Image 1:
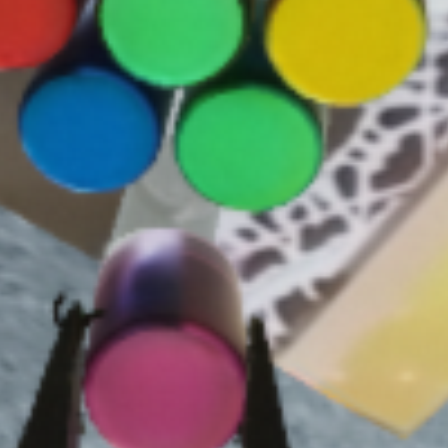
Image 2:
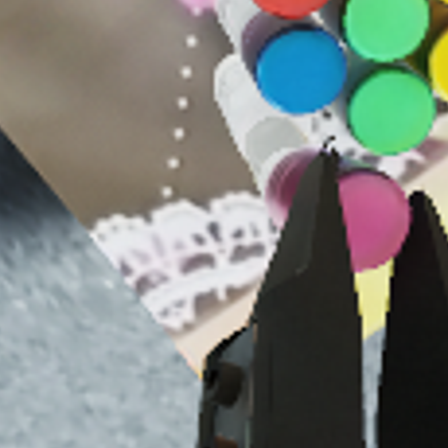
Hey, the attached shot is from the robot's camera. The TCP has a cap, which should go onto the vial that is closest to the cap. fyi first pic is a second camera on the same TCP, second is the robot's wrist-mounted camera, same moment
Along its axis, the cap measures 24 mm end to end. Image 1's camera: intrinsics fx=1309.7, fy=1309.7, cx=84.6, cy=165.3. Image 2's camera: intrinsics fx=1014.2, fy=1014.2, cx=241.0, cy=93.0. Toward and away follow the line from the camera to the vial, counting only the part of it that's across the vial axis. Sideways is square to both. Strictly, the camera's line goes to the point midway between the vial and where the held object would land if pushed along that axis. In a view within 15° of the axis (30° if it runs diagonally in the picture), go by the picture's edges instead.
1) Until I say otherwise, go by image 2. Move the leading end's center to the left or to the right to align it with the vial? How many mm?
Left, 2 mm
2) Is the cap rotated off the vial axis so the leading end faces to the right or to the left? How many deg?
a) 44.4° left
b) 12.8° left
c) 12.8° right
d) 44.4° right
b
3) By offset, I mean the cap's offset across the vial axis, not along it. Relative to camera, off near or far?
Far
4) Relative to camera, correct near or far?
Near
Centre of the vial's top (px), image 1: (155, 271)
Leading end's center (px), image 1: (168, 295)
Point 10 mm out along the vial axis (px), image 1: (143, 322)
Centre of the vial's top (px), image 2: (292, 180)
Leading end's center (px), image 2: (309, 191)
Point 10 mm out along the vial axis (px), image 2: (302, 198)
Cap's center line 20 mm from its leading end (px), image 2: (355, 216)
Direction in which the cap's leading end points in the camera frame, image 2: [-0.30, -0.11, 0.95]
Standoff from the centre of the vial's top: 5 mm
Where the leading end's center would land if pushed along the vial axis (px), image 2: (304, 182)
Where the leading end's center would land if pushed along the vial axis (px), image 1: (173, 270)
